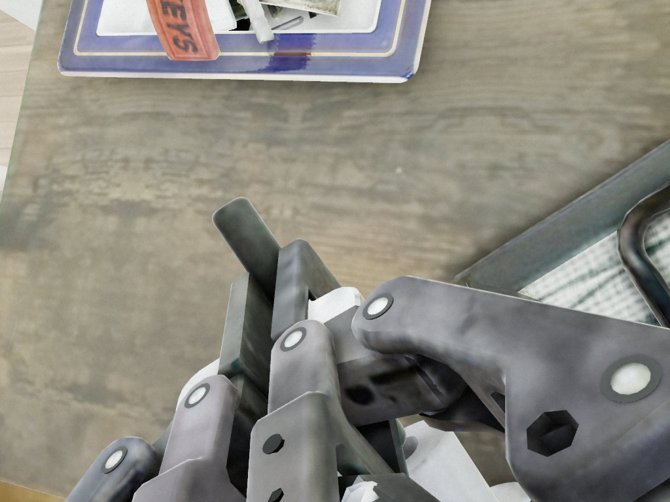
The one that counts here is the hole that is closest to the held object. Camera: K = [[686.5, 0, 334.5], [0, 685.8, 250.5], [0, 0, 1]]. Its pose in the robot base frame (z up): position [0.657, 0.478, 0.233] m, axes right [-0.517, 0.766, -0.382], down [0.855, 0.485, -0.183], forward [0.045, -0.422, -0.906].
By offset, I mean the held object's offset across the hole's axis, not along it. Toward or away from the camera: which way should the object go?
Away from the camera
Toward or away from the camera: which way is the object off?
Toward the camera
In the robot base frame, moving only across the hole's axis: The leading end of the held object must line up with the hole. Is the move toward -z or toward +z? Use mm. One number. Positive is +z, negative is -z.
-2.3
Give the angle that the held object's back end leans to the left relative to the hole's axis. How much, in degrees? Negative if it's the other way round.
1
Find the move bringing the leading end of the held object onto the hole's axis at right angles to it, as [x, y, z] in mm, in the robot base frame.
[-0.5, -0.9, -2.3]
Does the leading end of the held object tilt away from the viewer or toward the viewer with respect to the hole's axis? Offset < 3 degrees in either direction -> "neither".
neither
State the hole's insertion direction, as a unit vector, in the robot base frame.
[0.43, 0.80, -0.41]
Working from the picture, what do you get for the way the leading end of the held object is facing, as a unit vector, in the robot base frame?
[0.42, 0.81, -0.41]
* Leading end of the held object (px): (392, 448)
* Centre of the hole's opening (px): (398, 452)
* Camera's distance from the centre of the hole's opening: 18.0 cm
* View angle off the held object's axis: 71 degrees
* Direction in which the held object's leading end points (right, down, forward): [0.56, 0.83, 0.05]
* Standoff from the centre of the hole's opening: 2.6 mm
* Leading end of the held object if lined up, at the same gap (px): (393, 443)
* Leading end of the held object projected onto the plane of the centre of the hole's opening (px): (398, 457)
